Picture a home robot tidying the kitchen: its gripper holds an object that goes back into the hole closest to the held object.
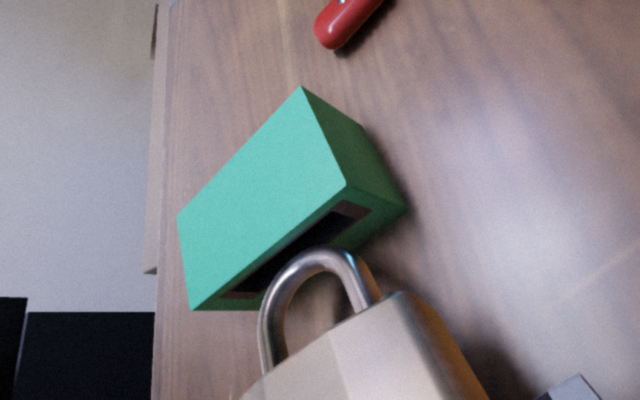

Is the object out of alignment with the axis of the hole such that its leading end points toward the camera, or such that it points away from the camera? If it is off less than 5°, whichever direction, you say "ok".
Away

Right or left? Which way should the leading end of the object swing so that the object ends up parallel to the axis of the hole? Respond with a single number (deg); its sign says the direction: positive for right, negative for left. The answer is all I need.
-1

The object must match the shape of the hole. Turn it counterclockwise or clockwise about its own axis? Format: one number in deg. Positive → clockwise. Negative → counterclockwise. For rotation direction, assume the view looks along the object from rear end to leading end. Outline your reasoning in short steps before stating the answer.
Across its leading end, its midline runs from (279, 273) to (315, 244)
Matched to the hole, that would run from (281, 274) to (313, 242)
So it's rolled about 9° clockwise
Answer: -9

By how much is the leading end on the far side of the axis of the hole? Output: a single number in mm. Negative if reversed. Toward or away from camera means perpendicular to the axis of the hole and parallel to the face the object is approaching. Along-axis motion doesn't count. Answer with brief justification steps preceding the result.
Leading end at (297, 258), hole at (290, 257)
Gap along the axis ≈ 2.2 mm
Pushed straight in, it lands at (295, 252)
Its miss has a component of 2.9 px toward the camera
Scale that way ≈ 1.44 px/mm
Offset = 2.9 / 1.44 = 2.0 mm
Answer: -2.0

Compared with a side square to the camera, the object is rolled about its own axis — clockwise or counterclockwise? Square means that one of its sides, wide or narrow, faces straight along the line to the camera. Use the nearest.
Counterclockwise

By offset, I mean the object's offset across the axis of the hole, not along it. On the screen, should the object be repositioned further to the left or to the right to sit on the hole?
It should be repositioned further to the left.

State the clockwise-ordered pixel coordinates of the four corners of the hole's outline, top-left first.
(230, 291), (331, 210), (357, 219), (258, 292)

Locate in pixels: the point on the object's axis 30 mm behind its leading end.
(325, 354)

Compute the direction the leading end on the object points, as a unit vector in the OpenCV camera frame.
[-0.26, -0.61, 0.75]

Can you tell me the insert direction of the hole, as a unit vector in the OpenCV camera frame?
[-0.32, -0.79, 0.52]

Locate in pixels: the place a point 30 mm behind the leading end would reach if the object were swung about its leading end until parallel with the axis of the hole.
(332, 365)
